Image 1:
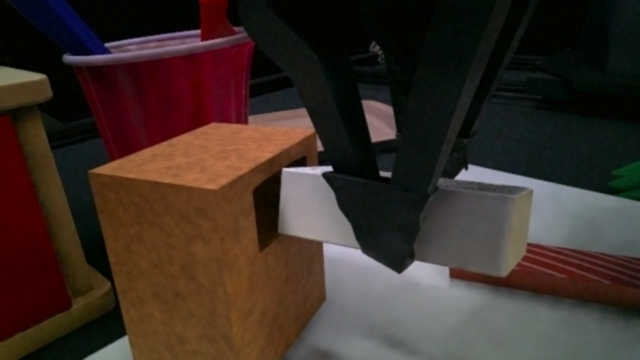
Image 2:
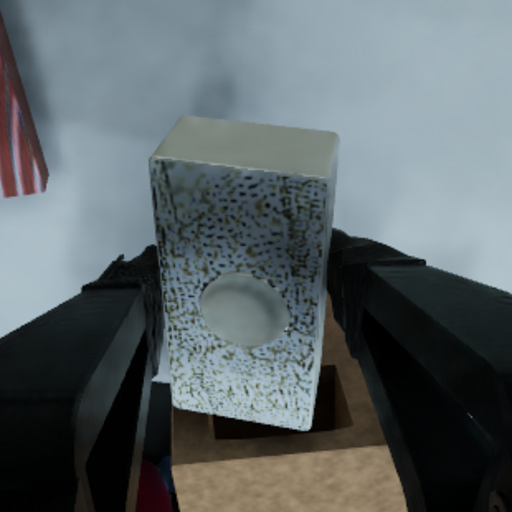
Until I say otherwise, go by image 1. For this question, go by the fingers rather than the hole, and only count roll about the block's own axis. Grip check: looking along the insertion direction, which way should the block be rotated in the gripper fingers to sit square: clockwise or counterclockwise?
Counterclockwise
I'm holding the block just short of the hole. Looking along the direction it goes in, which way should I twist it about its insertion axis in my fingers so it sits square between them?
Counterclockwise
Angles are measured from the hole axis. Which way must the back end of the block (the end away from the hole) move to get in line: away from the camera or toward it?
Away from the camera
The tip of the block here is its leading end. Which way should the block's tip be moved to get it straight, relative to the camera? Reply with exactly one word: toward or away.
toward
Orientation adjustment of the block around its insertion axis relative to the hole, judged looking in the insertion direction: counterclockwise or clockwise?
counterclockwise
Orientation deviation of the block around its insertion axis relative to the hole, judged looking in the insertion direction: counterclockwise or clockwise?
clockwise
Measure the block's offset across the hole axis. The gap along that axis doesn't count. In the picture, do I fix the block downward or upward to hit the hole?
Fix it downward in the picture.
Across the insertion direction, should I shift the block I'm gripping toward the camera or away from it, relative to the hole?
I should shift it toward the camera.
